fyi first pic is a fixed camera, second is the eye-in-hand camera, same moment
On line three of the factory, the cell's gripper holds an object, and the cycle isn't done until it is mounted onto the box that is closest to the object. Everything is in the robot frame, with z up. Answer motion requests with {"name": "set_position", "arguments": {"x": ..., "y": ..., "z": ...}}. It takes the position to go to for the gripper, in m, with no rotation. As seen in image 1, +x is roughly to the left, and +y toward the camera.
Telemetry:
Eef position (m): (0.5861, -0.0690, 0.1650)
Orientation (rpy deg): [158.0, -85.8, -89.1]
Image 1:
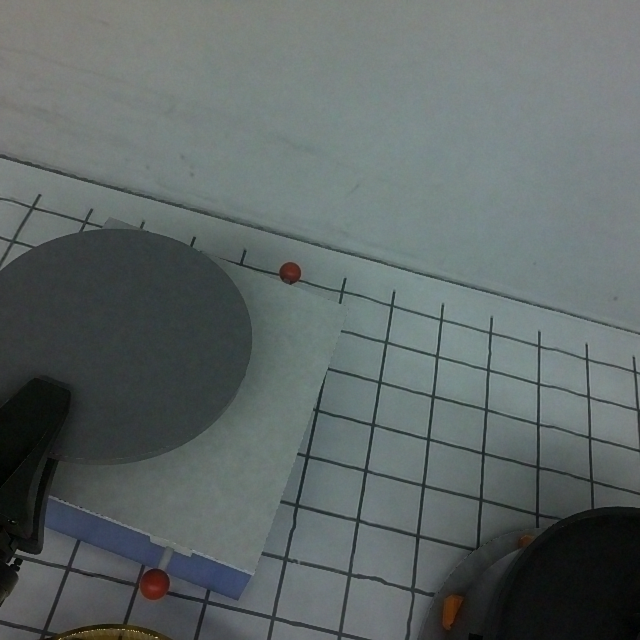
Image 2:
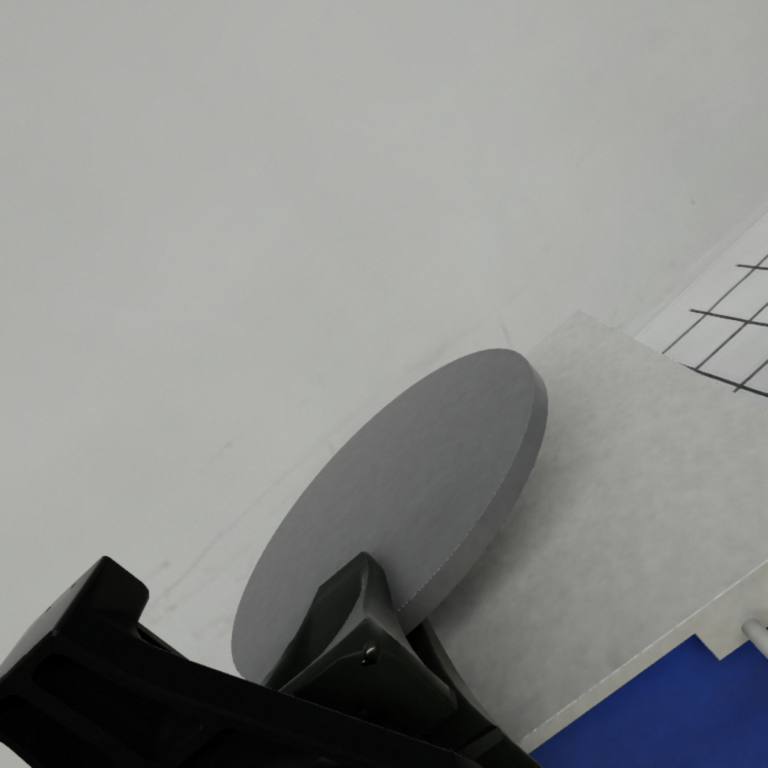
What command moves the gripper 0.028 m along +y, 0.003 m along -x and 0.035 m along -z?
{"name": "set_position", "arguments": {"x": 0.5831, "y": -0.0410, "z": 0.1300}}
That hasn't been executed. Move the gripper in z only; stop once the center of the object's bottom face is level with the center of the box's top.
{"name": "set_position", "arguments": {"x": 0.5861, "y": -0.0690, "z": 0.1267}}
